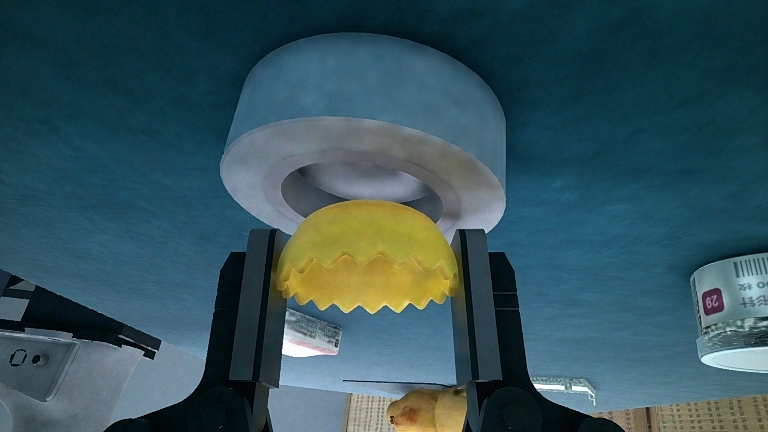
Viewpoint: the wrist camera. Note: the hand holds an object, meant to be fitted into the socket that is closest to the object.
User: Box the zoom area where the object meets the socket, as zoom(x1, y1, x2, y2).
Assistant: zoom(190, 70, 510, 390)
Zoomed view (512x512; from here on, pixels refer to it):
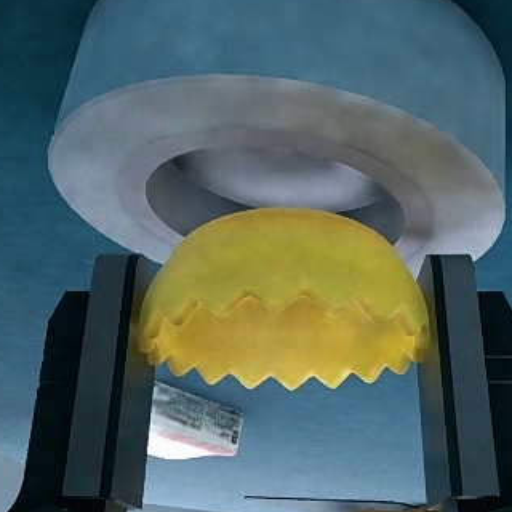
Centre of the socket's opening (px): (275, 215)
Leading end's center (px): (286, 240)
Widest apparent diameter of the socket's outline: 262 px
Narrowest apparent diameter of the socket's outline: 116 px
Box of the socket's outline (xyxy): [145, 145, 405, 267]
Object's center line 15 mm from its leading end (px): (285, 323)
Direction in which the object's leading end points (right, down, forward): [0.00, -0.91, 0.42]
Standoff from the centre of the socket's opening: 5.9 mm
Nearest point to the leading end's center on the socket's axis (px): (270, 245)
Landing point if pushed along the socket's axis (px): (290, 210)
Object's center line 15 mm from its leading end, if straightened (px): (274, 323)

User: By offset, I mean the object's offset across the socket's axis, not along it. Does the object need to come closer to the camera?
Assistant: No.

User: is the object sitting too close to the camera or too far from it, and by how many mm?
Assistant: too close to the camera, 2.8 mm

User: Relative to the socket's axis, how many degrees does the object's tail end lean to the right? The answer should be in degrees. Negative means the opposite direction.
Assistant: 6.5

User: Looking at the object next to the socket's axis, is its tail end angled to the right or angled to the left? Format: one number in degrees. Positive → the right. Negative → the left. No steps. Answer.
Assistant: 6.5
